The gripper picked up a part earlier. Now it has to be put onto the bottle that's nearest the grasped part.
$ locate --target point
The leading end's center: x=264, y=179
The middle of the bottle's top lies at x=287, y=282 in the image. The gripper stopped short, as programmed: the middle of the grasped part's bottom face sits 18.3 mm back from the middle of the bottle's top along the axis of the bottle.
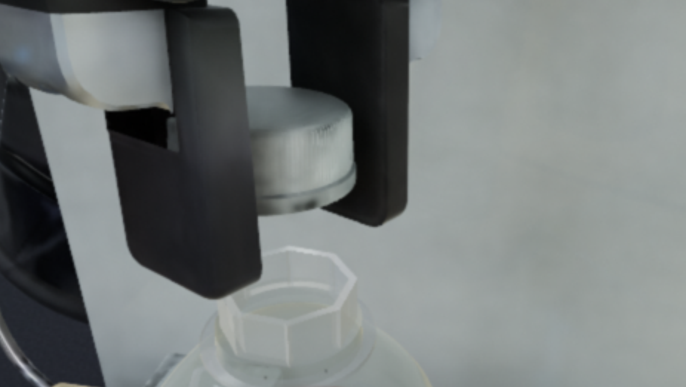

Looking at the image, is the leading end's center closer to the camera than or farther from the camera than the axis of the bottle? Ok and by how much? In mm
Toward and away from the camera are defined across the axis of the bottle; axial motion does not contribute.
farther, 3 mm

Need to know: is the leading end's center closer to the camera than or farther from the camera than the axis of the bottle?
farther

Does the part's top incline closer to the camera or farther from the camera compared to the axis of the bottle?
farther

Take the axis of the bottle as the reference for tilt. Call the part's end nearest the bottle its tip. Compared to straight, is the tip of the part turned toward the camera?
Yes
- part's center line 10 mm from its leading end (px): x=261, y=118
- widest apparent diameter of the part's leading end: 188 px
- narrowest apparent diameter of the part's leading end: 66 px
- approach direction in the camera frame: [-0.08, 0.87, 0.48]
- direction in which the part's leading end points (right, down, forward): [-0.07, 0.91, 0.41]
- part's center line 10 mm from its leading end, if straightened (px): x=260, y=120
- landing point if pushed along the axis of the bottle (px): x=271, y=274
